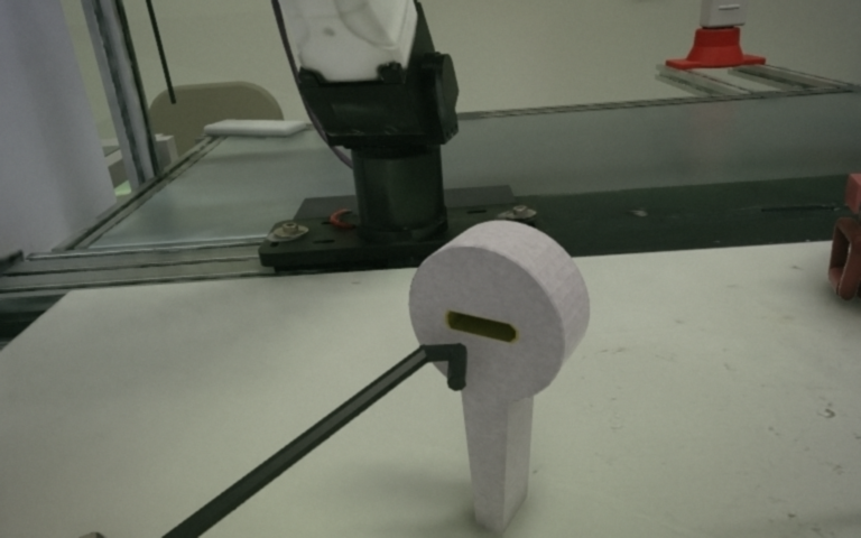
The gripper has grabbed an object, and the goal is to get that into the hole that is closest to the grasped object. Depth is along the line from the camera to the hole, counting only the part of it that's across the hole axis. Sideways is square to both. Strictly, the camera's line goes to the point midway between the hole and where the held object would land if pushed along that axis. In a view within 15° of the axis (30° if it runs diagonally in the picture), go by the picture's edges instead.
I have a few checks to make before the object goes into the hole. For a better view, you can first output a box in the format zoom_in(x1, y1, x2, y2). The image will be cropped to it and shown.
zoom_in(240, 188, 590, 538)
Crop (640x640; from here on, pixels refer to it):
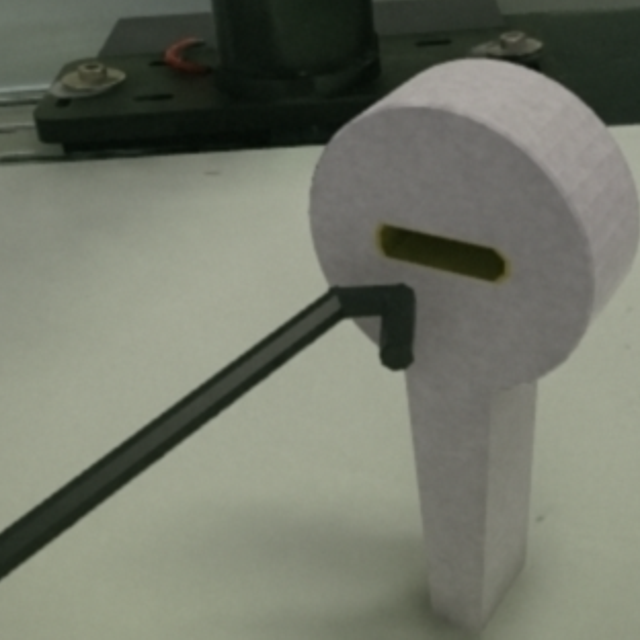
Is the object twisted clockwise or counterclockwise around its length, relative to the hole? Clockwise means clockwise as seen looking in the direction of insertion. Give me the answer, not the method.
counterclockwise
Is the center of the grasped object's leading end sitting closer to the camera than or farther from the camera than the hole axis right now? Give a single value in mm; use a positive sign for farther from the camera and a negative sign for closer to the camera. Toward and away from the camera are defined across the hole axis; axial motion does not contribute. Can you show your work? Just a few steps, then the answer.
Leading end at (409, 291), hole at (440, 253)
Gap along the axis ≈ 15.3 mm
Pushed straight in, it lands at (456, 245)
Its miss has a component of 16.8 px closer to the camera
Scale that way ≈ 4.88 px/mm
Offset = 16.8 / 4.88 = 3.4 mm
Answer: -3.4
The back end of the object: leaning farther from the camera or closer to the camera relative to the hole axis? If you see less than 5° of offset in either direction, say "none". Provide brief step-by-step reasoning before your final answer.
Leading end at (409, 291)
50 mm back along its center line: (137, 503)
If it were straight, that would be at (199, 497)
The difference has a component of 65.6 px farther from the camera
At about 4.77 px/mm, that's 65.6 / 4.77 = 13.8 mm
Its back end leans asin(13.8 / 50) = 16° that way, so its leading end points closer to the camera
Answer: farther
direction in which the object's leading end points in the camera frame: [0.70, -0.46, 0.55]
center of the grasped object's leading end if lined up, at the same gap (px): (393, 299)
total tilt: 17°
